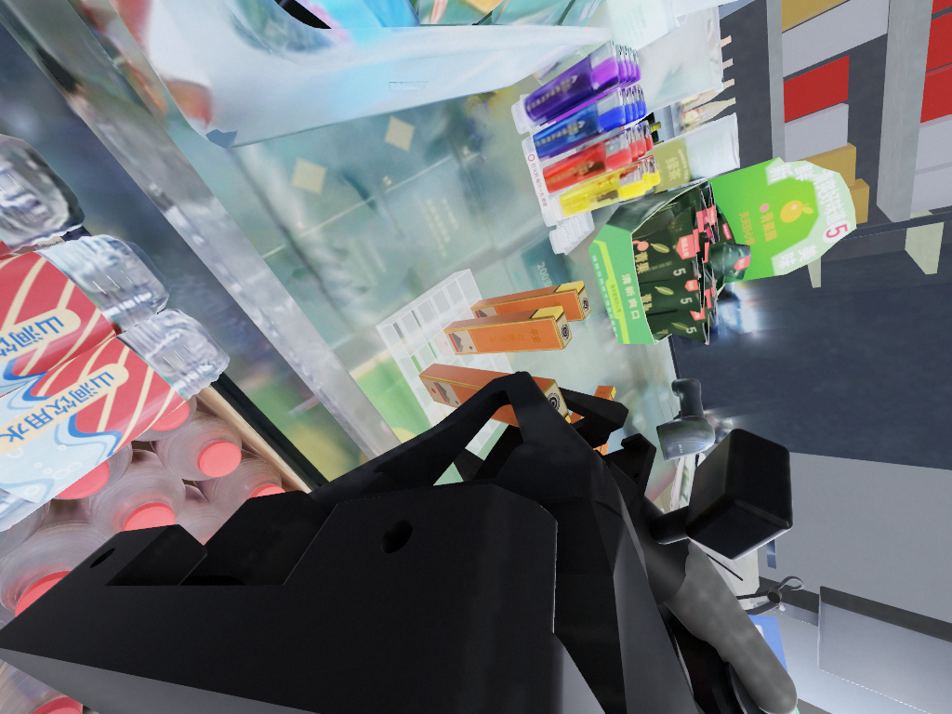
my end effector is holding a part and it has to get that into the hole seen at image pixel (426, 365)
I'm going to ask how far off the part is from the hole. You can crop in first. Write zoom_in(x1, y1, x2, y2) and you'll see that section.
zoom_in(400, 320, 520, 440)
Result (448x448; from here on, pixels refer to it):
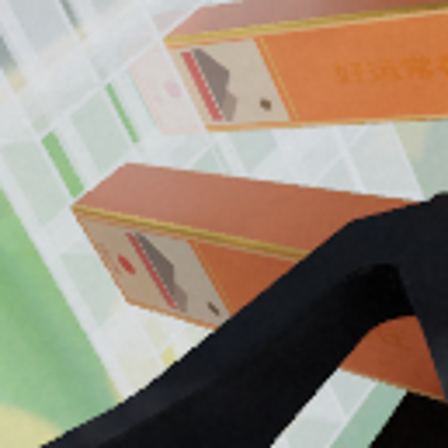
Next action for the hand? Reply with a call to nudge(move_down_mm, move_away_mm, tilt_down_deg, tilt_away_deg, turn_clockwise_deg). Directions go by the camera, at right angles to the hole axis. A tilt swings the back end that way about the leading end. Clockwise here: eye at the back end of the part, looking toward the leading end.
nudge(-9.0, 0.2, -5, 12, 1)
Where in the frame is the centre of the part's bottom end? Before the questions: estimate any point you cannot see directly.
[126, 232]
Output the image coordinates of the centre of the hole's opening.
[100, 168]
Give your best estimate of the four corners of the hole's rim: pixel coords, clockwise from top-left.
[41, 140], [101, 90], [155, 195], [100, 247]
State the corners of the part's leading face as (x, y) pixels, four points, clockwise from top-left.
[66, 206], [127, 158], [184, 257], [126, 305]
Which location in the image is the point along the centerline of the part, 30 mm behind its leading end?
[250, 260]
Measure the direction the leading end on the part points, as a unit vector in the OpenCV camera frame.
[-0.60, -0.05, 0.80]
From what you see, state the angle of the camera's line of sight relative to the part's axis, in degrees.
31°
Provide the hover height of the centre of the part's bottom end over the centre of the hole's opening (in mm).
5.9 mm
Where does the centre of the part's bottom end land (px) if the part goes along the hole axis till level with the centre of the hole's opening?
[99, 231]
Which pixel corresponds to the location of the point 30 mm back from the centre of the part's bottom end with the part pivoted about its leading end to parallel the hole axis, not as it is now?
[287, 236]
